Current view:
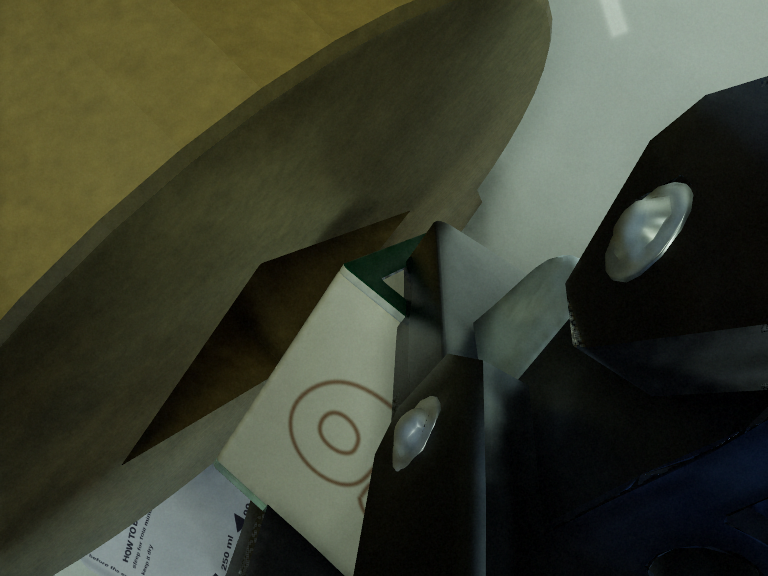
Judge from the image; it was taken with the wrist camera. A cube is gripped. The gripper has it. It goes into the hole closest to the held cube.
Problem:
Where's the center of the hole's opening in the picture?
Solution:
[275, 329]
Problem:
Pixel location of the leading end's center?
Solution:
[329, 337]
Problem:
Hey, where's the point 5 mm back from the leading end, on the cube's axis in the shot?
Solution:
[359, 361]
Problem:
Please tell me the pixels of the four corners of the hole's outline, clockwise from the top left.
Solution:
[260, 263], [410, 210], [285, 368], [120, 466]
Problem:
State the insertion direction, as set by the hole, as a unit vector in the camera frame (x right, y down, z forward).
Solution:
[-0.70, -0.70, 0.17]
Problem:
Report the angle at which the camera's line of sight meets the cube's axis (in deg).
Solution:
79.0°
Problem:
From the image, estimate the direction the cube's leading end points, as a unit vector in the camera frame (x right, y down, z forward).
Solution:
[-0.77, -0.62, 0.18]
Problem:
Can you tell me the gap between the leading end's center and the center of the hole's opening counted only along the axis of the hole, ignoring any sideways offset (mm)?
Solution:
5 mm
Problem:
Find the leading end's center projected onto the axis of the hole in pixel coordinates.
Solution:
[302, 357]
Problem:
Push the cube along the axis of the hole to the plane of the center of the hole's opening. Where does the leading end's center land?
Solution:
[303, 310]
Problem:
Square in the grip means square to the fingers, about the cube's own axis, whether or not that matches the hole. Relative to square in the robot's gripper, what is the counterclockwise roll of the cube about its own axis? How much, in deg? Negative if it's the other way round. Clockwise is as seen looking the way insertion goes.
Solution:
-1.4
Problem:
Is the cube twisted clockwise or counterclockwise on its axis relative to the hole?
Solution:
clockwise
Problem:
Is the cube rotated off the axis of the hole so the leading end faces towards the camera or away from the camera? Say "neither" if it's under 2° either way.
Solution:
neither
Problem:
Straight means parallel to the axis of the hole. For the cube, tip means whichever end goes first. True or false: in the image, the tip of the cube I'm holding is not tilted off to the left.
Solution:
False
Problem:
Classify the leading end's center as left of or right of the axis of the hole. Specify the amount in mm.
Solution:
right, 4 mm
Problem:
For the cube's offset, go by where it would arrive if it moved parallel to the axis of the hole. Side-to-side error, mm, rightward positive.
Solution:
4 mm
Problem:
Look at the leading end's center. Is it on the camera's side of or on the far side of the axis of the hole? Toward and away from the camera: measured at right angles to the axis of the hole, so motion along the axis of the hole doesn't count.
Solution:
far side
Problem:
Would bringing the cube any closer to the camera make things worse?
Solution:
No
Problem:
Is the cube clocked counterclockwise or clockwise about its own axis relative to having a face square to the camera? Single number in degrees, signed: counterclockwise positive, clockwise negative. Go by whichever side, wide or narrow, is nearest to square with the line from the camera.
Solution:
27.2
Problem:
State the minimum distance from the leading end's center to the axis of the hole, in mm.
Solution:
5 mm
